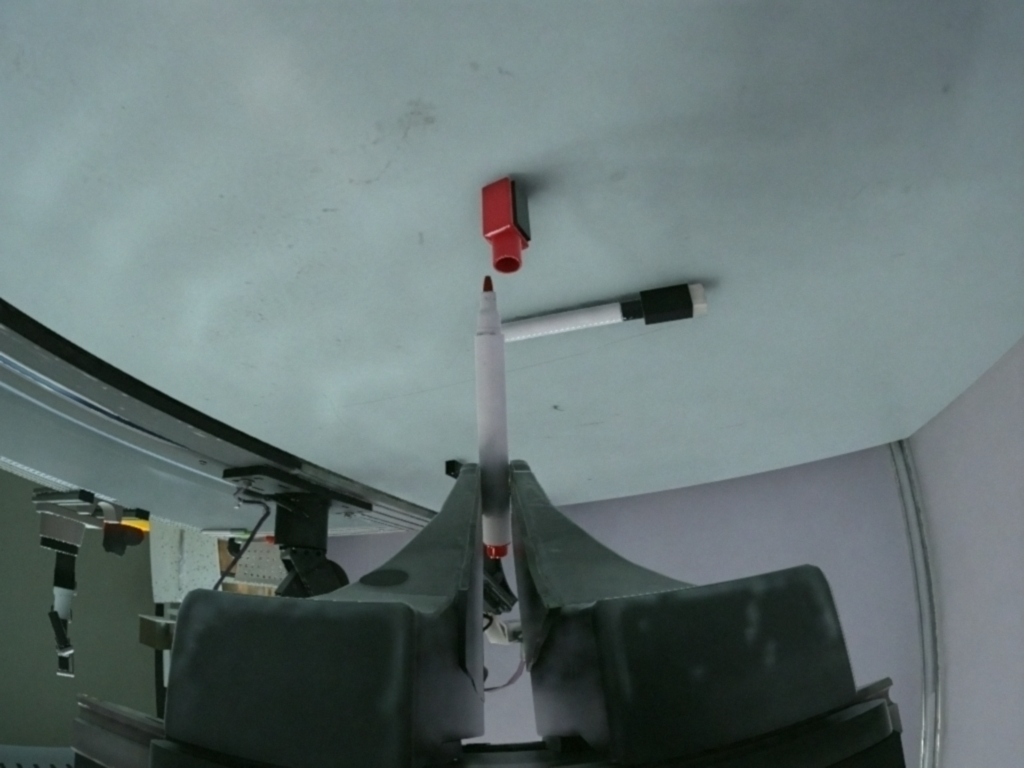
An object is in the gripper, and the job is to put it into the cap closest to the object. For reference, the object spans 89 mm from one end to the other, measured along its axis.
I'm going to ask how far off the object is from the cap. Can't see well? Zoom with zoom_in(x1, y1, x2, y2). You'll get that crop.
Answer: zoom_in(390, 230, 550, 390)
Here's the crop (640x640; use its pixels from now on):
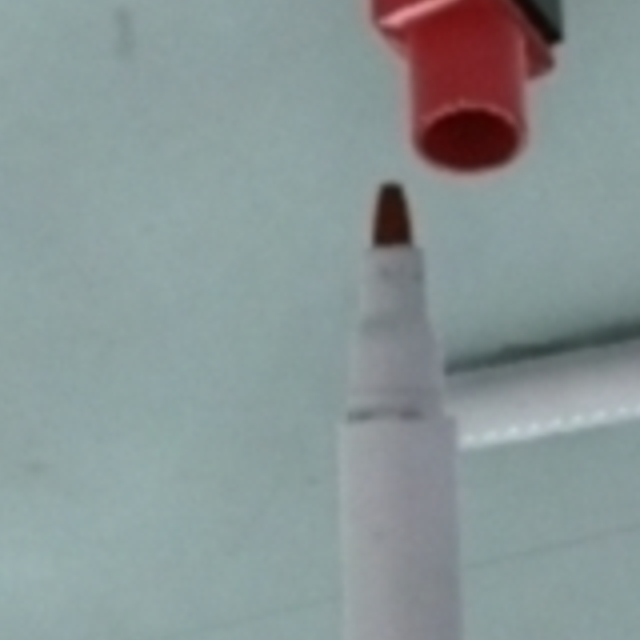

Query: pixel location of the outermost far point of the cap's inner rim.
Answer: (470, 169)

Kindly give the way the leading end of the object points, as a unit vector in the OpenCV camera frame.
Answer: [-0.03, -1.00, -0.08]

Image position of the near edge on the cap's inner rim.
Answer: (469, 107)

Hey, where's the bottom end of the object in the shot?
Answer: (391, 182)

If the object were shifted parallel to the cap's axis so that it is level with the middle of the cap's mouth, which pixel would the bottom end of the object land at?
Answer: (390, 146)

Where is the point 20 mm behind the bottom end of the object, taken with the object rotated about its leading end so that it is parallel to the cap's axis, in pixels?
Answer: (397, 402)

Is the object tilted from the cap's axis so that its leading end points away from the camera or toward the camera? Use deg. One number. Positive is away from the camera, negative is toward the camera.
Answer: -30

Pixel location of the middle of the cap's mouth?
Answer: (469, 139)

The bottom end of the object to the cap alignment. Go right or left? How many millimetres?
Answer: 6 mm right

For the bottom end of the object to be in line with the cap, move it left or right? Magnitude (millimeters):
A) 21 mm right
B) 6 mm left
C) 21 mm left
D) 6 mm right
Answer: D

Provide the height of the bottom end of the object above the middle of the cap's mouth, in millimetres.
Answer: 4
